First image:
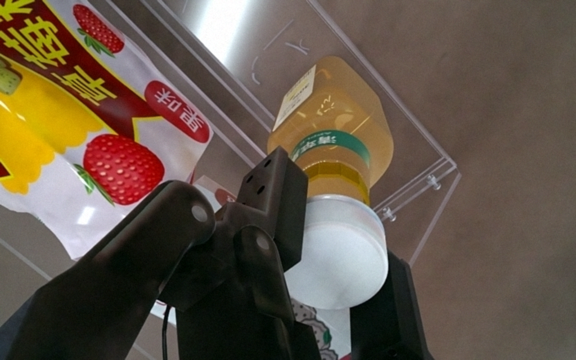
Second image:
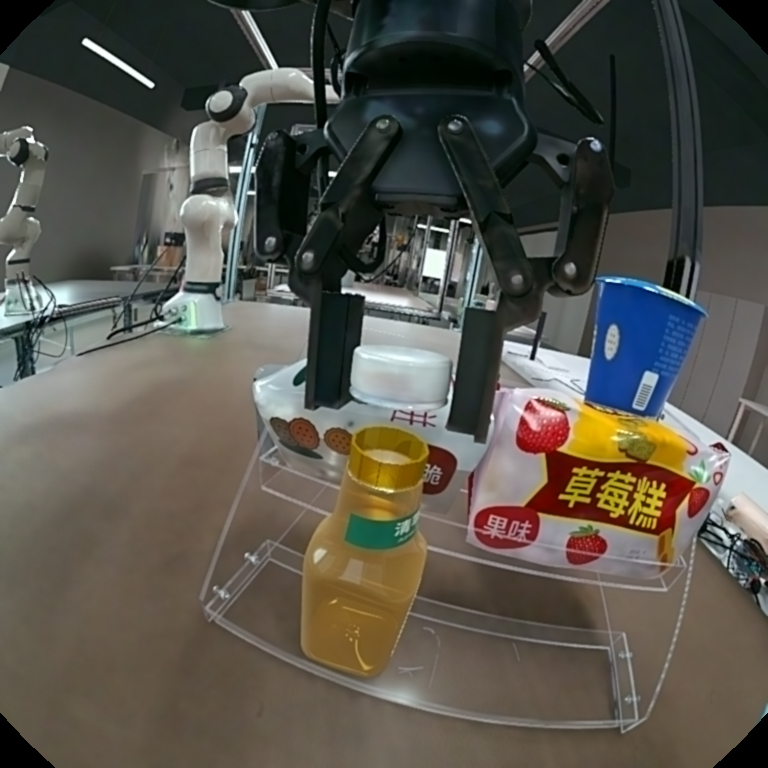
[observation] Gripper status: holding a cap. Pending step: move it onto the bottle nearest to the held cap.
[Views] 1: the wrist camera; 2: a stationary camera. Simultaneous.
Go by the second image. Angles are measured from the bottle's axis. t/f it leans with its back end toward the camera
false

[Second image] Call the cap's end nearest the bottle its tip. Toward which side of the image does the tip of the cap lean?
Right
